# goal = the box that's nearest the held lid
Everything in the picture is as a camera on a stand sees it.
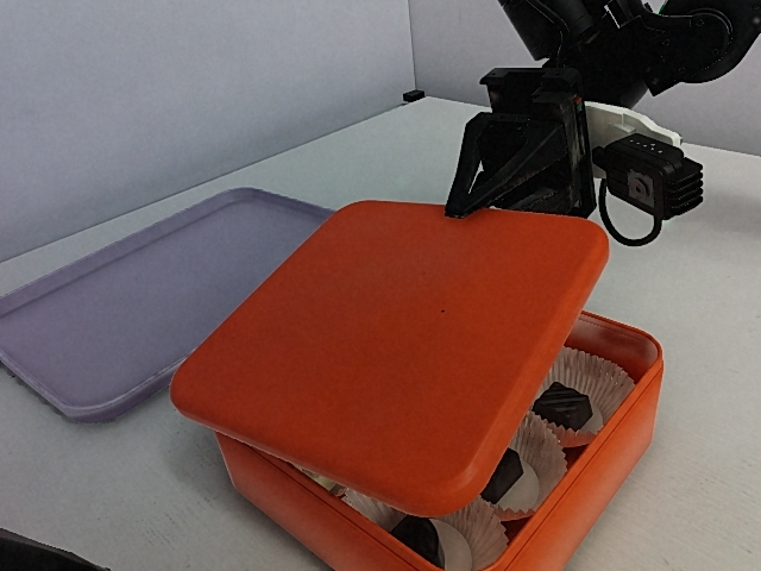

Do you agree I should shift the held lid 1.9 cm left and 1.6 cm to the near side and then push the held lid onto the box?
No. That move goes the wrong way. Swing the held lid's upper end 10 degrees right and 5 degrees to the far side, pivoting on its leading end. Turn it 8 degrees clockwise, as seen from its upper end. Move the held lid 1.9 cm right and 1.6 cm to the near side. Then guide it straight on.
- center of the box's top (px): [431, 369]
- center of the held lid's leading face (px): [389, 320]
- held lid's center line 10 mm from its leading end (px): [384, 306]
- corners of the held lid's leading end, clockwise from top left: [353, 207], [624, 233], [459, 537], [157, 405]
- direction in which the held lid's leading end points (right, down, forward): [0.29, 0.76, 0.58]
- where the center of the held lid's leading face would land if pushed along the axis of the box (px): [394, 355]
